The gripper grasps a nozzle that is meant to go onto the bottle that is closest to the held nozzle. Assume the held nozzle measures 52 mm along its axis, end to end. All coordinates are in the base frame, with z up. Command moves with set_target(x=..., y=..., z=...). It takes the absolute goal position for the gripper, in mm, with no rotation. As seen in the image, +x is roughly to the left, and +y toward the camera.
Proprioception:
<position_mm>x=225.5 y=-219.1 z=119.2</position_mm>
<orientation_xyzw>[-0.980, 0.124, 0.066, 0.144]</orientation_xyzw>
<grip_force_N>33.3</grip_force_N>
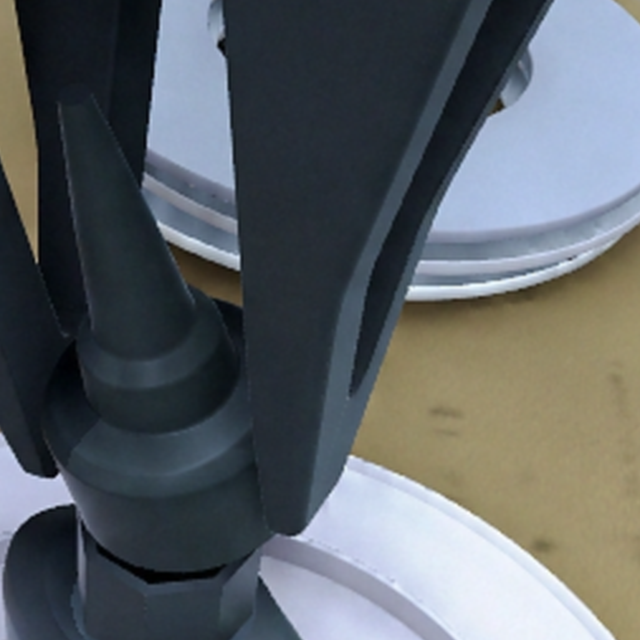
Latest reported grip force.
33.3 N
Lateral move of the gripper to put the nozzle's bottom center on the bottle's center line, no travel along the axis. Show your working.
Now at x=225.5 y=-219.1 z=119.2
Move by x=1.4 y=4.2 z=0.0
x: 225.5 + 1.4 = 226.9
y: -219.1 + 4.2 = -214.9
z: 119.2 + 0.0 = 119.2
So: set_target(x=226.9, y=-214.9, z=119.2)
